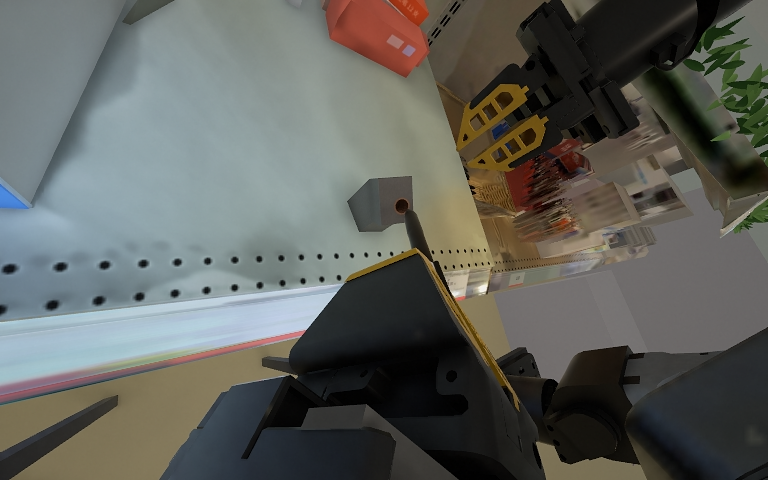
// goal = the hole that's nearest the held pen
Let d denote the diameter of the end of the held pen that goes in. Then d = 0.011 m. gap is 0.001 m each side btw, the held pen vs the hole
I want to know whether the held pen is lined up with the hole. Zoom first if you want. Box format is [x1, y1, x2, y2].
[360, 140, 460, 240]
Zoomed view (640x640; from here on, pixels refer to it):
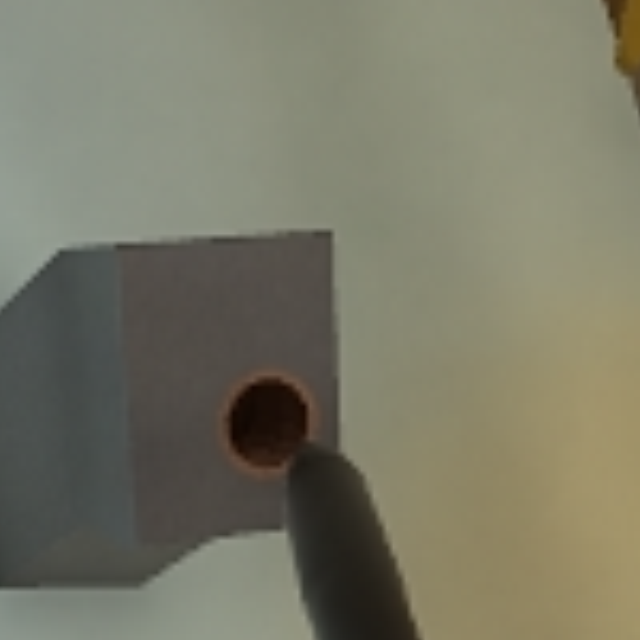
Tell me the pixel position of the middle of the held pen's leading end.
(311, 451)
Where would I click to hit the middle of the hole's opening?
(268, 423)
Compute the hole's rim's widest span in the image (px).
90
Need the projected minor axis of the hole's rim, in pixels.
81
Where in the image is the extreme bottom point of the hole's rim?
(258, 467)
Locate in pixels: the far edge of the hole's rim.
(308, 433)
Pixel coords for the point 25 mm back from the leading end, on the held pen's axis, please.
(332, 519)
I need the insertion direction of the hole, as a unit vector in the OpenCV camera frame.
[-0.32, -0.21, 0.92]
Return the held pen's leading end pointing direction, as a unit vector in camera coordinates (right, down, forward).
[-0.02, -0.44, 0.90]
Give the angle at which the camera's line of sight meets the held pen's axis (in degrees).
20
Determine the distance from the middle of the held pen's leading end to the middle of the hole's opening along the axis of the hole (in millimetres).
18.8
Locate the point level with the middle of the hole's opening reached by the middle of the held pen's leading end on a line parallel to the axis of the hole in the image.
(258, 437)
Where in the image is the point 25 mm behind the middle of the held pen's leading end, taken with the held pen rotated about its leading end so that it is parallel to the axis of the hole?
(396, 471)
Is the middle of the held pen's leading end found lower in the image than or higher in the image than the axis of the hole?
Lower
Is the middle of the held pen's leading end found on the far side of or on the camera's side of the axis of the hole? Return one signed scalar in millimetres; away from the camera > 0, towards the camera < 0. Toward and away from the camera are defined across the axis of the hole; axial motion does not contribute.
-1.0
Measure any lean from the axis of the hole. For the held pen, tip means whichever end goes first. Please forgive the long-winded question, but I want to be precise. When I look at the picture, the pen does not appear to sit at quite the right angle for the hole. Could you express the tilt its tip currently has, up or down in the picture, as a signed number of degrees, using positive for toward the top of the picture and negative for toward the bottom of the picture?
+17°
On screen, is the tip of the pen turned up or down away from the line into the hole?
up
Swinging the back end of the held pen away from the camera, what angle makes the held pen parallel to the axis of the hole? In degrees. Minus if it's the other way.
14
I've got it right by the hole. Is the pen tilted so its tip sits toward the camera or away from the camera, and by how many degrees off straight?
Tip away from the camera, 14°
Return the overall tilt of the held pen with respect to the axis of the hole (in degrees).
22
